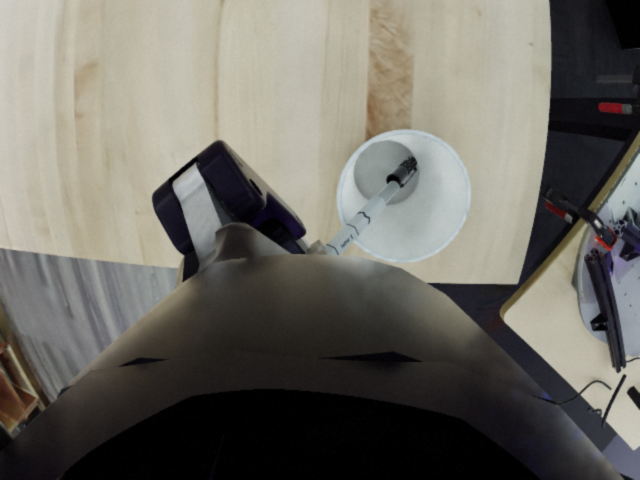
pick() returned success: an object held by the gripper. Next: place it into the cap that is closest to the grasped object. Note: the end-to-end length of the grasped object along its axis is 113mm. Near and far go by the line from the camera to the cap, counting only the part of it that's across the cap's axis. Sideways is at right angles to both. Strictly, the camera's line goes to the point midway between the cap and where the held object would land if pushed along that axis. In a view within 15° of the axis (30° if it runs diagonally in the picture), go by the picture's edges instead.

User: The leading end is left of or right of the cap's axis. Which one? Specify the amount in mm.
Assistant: Right, 2.9 mm
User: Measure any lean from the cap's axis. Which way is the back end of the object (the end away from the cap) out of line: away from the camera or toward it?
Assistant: Away from the camera
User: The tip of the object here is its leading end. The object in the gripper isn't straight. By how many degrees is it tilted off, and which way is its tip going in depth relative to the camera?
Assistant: 4°, tip toward the camera
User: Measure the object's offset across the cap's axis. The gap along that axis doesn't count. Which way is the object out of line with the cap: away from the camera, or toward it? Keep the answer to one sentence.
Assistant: It is out of line toward the camera.
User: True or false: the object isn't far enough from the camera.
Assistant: True
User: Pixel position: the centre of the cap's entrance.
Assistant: (393, 181)
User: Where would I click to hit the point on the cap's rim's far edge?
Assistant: (389, 185)
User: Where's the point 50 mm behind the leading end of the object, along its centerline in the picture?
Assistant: (362, 219)
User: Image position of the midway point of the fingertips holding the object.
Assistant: (314, 265)
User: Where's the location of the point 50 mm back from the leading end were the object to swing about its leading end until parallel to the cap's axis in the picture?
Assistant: (366, 217)
